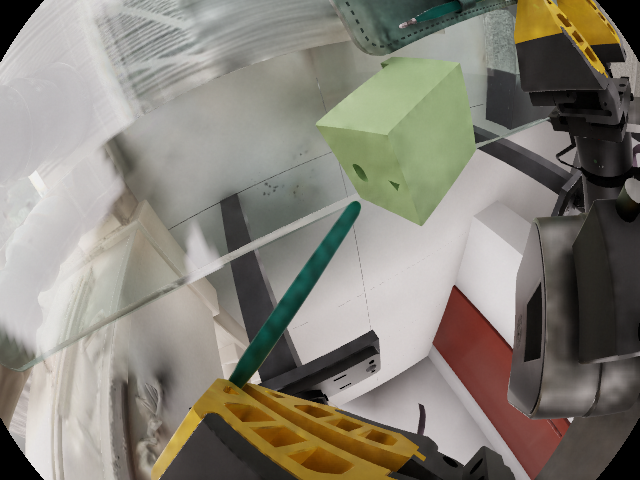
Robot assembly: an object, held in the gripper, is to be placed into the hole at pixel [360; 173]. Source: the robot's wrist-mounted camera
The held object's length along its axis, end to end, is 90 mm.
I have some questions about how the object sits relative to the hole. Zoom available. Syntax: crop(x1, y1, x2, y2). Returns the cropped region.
crop(250, 130, 390, 270)
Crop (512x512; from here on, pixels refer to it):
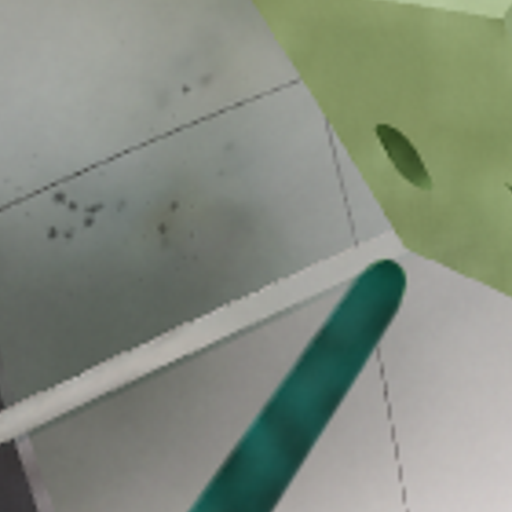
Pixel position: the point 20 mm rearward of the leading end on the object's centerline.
(268, 457)
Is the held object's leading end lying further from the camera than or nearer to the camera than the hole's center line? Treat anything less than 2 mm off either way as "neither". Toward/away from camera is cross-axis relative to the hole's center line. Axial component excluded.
Further
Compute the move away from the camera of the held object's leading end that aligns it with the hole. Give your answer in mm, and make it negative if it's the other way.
-2.8
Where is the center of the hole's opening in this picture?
(404, 157)
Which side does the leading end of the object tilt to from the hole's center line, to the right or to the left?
Left
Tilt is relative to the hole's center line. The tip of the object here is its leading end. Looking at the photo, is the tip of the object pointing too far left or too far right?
It's pointing too far left.
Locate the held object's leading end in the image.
(394, 266)
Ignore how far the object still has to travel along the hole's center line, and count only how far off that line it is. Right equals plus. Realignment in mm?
-5.8 mm
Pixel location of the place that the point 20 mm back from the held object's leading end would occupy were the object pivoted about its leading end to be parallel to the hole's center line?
(241, 436)
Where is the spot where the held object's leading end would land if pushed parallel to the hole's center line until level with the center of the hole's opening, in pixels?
(444, 211)
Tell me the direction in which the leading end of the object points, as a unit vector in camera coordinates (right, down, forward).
[0.55, -0.83, 0.09]
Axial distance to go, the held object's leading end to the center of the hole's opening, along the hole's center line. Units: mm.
7.1 mm
